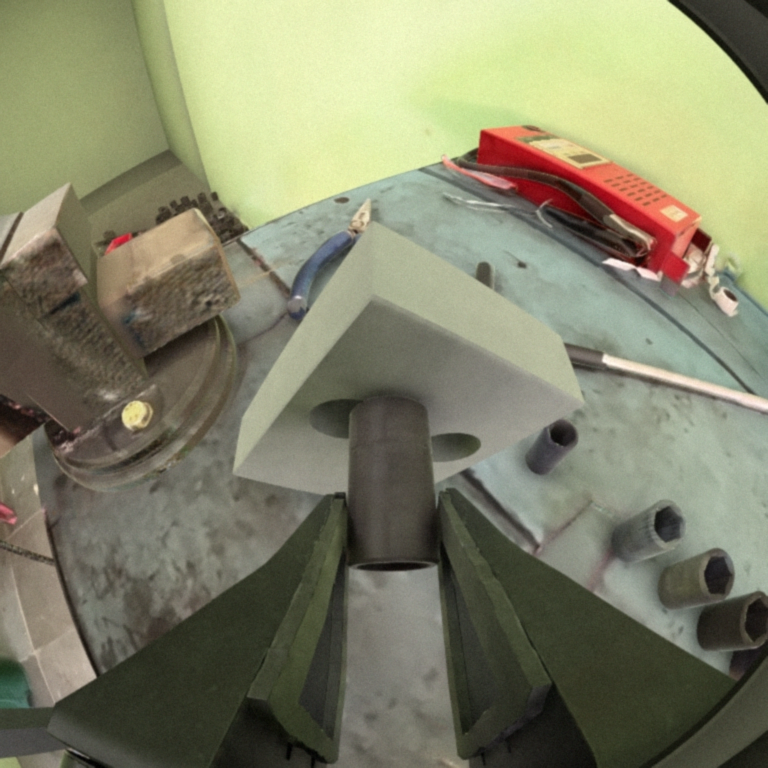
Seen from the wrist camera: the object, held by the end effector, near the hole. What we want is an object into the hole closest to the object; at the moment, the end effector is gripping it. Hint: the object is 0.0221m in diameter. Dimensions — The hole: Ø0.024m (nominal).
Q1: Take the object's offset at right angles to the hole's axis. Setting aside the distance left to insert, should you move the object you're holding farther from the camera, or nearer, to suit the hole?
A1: Farther
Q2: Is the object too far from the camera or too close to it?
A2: Too close to the camera, by 6 mm.
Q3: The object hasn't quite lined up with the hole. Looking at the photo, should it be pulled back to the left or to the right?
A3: It should be pulled back to the left.
